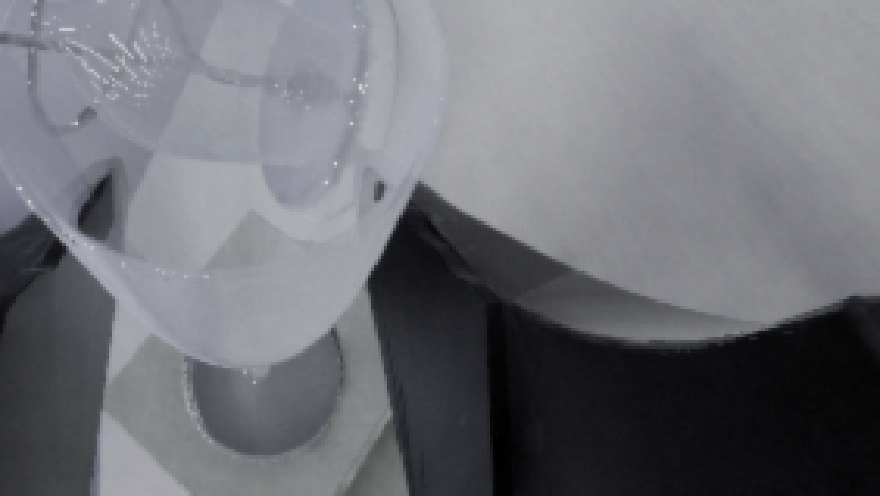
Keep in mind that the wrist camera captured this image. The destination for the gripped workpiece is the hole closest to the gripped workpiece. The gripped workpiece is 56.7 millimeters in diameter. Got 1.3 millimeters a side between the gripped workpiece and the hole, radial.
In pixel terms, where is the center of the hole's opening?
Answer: [263, 363]

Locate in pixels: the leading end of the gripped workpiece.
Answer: [261, 371]

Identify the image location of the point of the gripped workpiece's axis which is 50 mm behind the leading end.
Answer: [257, 339]

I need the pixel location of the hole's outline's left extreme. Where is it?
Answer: [183, 366]

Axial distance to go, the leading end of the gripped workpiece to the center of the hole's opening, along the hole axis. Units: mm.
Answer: Hard to tell when looking along the axis: roughly 2 to 32 mm. A side view would settle it.

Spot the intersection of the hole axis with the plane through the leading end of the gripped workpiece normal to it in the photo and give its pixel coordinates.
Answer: [261, 360]

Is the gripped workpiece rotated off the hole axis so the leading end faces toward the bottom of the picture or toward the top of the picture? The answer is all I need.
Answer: up

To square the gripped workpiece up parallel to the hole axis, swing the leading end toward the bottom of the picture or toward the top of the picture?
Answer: down

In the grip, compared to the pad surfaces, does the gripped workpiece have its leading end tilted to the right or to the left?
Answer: right

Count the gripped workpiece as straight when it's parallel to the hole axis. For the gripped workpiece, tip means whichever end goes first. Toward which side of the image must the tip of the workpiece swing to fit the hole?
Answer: Right

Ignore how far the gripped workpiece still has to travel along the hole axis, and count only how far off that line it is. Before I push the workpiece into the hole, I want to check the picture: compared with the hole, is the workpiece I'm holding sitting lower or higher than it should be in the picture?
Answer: lower

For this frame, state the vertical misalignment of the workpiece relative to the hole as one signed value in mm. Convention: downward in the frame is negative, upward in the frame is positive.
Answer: -3.7 mm
